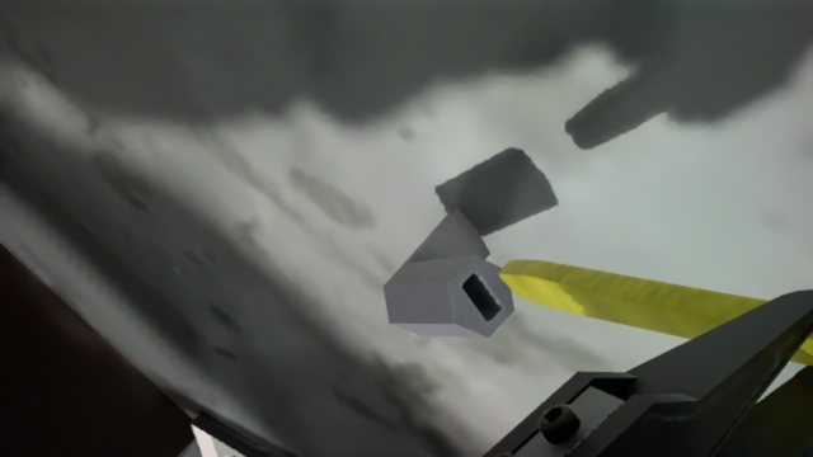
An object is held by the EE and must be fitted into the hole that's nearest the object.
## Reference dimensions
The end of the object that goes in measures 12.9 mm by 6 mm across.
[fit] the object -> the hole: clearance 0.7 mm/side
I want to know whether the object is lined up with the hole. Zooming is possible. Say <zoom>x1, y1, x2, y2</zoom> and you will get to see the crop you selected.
<zoom>380, 110, 670, 400</zoom>
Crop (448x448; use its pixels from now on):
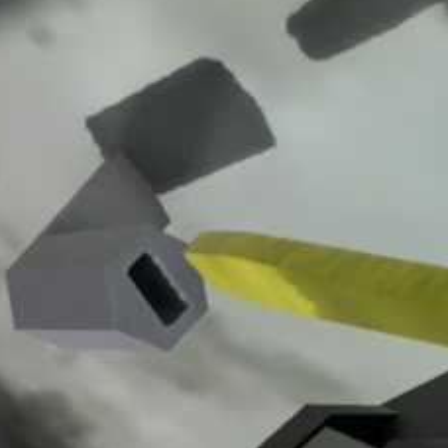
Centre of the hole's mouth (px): (158, 288)
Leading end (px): (208, 259)
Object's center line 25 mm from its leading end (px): (276, 273)
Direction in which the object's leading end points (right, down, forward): [-0.30, -0.03, 0.95]
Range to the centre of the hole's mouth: 25.0 cm
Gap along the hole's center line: 21.0 mm
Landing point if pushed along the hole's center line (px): (143, 264)
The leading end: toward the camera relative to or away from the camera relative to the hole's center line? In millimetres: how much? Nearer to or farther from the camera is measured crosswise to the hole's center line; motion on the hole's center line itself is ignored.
Toward, 3.0 mm
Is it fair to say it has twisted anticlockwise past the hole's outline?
Yes
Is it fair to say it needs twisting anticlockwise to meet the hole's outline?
No
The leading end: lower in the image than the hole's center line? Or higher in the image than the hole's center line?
Higher
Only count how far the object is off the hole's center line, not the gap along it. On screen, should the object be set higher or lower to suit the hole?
lower
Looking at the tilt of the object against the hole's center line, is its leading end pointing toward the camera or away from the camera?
Away
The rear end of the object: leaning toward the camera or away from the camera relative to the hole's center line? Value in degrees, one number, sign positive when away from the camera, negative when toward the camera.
-10.4
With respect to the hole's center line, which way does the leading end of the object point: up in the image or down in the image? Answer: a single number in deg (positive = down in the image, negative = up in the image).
-6.9
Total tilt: 12.4°
